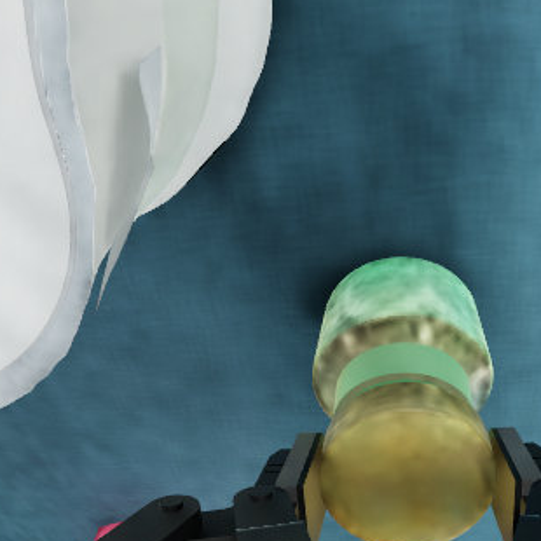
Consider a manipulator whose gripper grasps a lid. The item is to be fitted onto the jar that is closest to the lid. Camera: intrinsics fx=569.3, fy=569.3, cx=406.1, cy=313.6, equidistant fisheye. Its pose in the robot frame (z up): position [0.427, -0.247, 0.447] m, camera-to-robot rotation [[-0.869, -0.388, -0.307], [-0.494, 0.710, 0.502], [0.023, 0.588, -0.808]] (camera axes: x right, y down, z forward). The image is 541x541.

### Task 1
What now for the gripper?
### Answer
Tilt the lid's rear end 15° to the far side, pivoting on its leading end. Shift the lid 1 mm left and 1 mm to the far side. Then push it straight on.
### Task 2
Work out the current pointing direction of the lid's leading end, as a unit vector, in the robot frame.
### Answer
[-0.13, 0.22, -0.97]
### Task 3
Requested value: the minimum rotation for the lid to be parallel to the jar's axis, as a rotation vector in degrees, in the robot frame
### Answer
[-13, -8, 0]
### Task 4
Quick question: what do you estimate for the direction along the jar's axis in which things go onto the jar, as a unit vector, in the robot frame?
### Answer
[0.00, 0.00, -1.00]
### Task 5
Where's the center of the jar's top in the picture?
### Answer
[403, 425]
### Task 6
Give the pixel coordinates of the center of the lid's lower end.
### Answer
[406, 454]
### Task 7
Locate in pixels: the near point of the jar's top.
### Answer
[402, 372]
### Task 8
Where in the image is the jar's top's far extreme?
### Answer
[405, 469]
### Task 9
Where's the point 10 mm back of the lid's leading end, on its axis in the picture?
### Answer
[407, 476]
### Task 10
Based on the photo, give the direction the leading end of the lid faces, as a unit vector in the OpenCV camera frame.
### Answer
[-0.02, -0.36, 0.93]
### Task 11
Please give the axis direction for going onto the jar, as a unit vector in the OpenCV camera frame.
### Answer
[-0.02, -0.59, 0.81]
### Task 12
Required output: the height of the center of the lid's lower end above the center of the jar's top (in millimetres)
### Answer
12
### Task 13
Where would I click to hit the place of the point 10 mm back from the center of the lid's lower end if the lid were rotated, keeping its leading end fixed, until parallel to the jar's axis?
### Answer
[407, 483]
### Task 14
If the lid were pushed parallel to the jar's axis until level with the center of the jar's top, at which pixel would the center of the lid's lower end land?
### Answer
[405, 423]
